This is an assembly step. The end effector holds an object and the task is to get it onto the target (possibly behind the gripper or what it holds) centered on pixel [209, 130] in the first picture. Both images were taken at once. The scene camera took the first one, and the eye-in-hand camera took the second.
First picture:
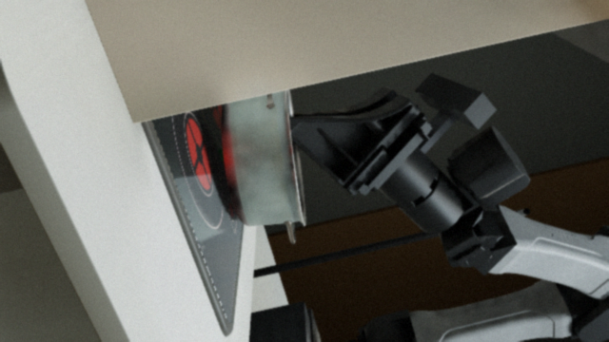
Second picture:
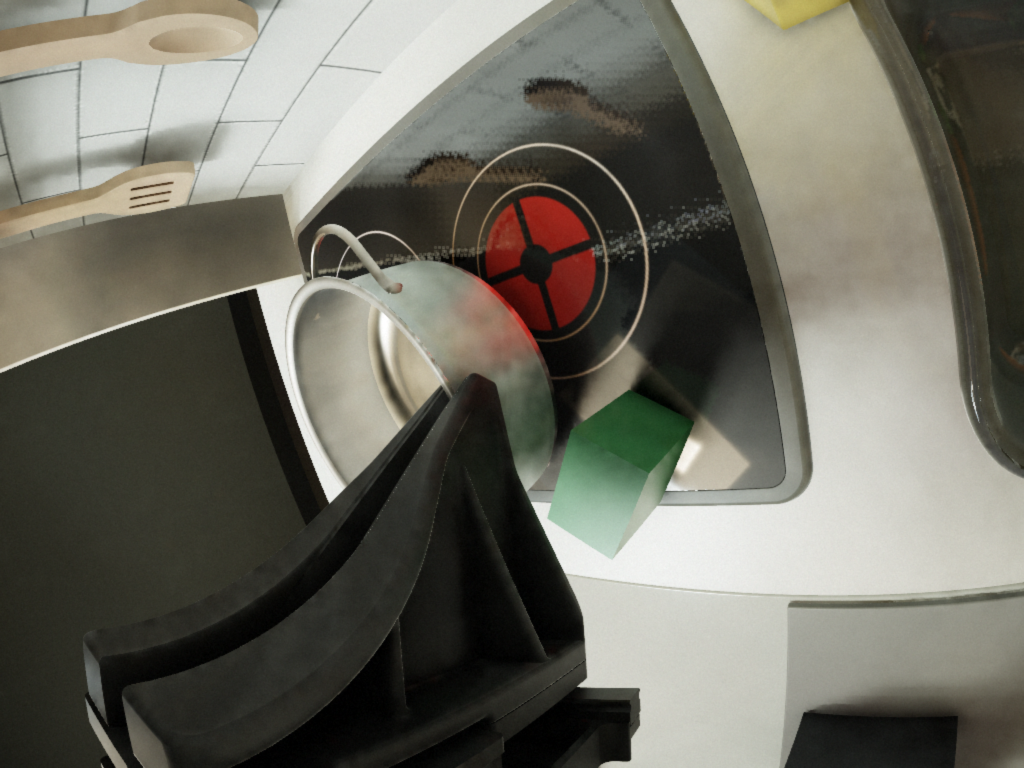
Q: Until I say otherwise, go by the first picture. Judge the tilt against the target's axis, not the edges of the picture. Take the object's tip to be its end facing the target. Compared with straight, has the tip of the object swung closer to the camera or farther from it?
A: closer

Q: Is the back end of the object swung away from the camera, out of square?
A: Yes

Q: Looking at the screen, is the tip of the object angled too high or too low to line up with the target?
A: Too high

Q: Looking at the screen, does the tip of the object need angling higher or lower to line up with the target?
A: Lower

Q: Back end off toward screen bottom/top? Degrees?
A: Toward screen bottom, 6.4°

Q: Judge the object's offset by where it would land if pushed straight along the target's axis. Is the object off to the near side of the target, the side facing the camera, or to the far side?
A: far

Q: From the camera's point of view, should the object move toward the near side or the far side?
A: Toward the near side.

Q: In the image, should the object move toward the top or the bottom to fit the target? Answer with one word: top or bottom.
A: top

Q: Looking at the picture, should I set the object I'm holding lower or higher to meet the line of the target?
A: higher

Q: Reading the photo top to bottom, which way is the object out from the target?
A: Toward the bottom
